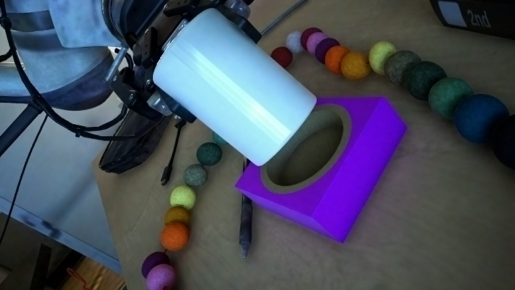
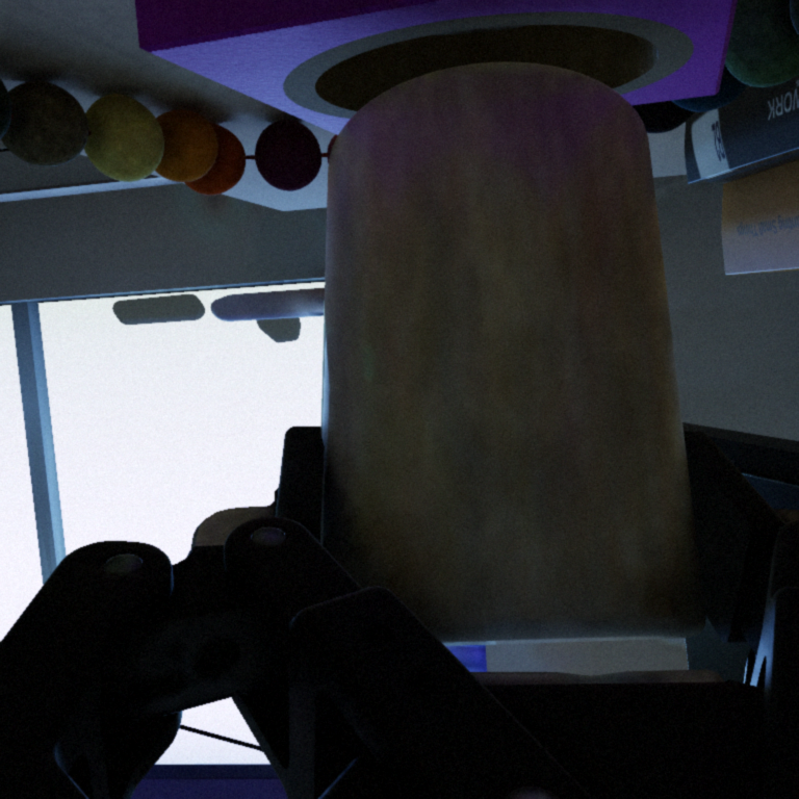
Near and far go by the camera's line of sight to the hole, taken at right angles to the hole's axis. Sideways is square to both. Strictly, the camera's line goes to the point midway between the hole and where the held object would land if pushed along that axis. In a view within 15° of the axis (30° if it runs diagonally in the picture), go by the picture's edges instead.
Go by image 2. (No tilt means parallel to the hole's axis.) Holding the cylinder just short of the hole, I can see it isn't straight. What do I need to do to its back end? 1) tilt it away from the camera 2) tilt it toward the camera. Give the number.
1
